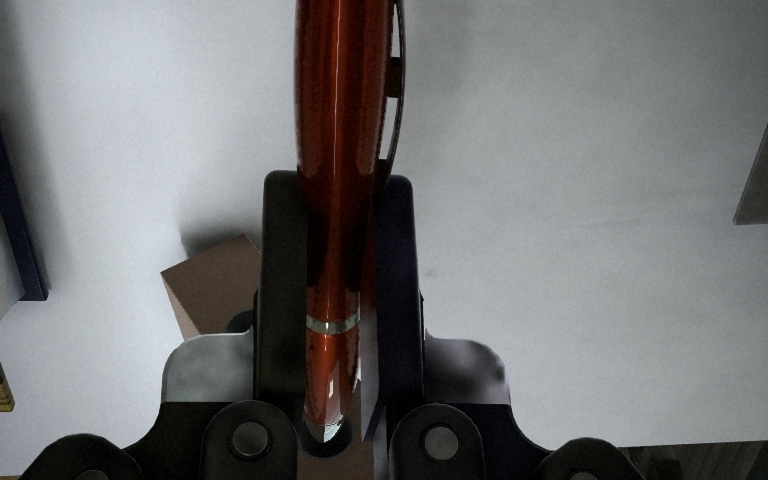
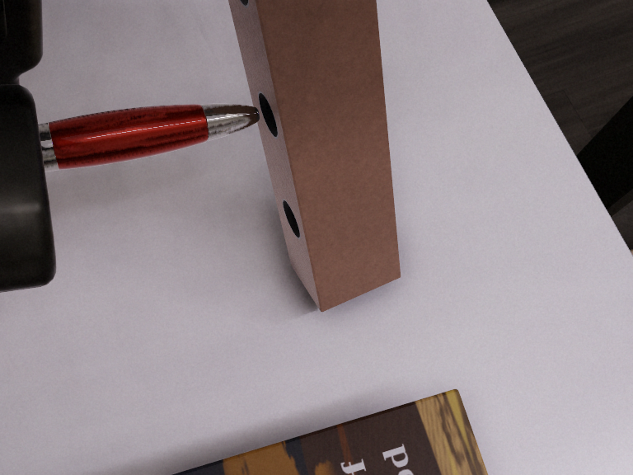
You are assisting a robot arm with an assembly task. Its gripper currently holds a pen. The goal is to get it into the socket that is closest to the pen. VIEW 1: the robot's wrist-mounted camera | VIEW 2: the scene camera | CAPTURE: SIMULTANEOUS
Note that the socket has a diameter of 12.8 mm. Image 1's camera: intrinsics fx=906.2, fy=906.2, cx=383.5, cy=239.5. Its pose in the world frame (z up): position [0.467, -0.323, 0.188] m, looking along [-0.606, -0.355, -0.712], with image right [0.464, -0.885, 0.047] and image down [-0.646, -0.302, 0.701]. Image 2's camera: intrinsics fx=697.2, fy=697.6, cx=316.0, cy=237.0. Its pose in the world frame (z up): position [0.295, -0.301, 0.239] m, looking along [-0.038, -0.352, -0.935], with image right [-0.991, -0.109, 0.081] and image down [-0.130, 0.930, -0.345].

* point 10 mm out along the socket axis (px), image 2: (234, 127)
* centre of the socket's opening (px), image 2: (268, 115)
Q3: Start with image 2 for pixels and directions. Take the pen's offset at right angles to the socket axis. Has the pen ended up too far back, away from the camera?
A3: No
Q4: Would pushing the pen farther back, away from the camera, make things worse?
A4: No
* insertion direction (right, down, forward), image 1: [0.07, 0.71, 0.70]
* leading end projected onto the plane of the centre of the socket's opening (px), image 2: (268, 110)
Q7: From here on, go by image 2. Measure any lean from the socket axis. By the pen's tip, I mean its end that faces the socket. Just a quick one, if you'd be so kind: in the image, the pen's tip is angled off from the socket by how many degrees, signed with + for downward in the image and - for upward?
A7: +10°
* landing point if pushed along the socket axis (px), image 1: (325, 443)
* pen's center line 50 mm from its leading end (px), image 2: (67, 145)
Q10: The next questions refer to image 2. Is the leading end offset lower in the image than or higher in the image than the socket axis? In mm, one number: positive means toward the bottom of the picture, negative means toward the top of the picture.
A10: -1.2
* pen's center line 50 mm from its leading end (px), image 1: (327, 315)
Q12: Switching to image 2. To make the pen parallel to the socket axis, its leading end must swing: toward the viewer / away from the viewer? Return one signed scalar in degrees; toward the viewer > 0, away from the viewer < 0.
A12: 4
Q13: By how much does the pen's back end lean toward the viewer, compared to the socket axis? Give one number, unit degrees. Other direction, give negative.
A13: 4
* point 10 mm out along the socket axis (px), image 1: (320, 408)
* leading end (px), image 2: (257, 114)
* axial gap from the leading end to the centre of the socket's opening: 3.1 mm
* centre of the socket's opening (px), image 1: (325, 433)
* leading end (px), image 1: (323, 435)
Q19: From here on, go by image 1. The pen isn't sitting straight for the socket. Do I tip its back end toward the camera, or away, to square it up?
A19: Away
